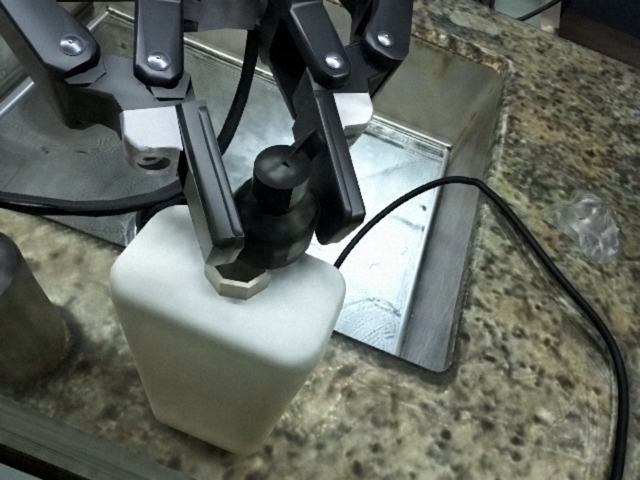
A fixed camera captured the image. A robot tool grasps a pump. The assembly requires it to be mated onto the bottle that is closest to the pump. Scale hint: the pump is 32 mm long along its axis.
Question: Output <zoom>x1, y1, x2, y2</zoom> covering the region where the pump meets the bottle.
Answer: <zoom>130, 110, 340, 320</zoom>
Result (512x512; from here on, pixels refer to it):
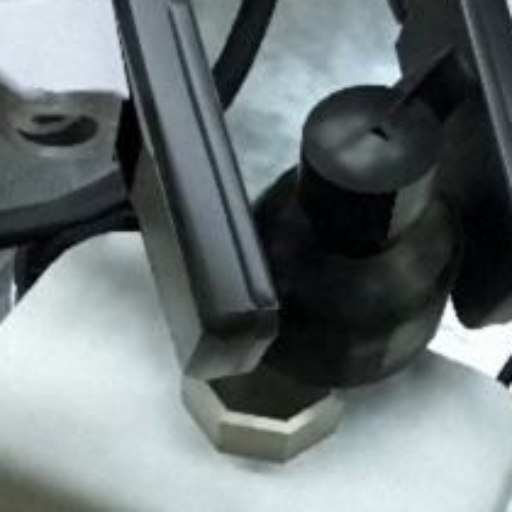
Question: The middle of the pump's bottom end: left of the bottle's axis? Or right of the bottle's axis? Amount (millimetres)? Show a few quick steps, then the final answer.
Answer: Bottom at [342, 301], bottle at [270, 355]
Gap along the axis ≈ 1.3 mm
Pushed straight on, it lands at [340, 307]
Its miss has a component of 59.8 px right
Scale that way ≈ 8.67 px/mm
Offset = 59.8 / 8.67 = 6.9 mm
Answer: 6.9 mm right
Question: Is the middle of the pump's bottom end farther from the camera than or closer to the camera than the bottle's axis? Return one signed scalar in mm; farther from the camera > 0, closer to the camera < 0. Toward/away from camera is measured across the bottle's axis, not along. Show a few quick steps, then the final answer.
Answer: Bottom at [342, 301], bottle at [270, 355]
Gap along the axis ≈ 1.3 mm
Pushed straight on, it lands at [340, 307]
Its miss has a component of 60.3 px farther from the camera
Scale that way ≈ 7.43 px/mm
Offset = 60.3 / 7.43 = 8.1 mm
Answer: 8.1
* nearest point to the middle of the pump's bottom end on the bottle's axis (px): [271, 349]
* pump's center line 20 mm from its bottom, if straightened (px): [365, 201]
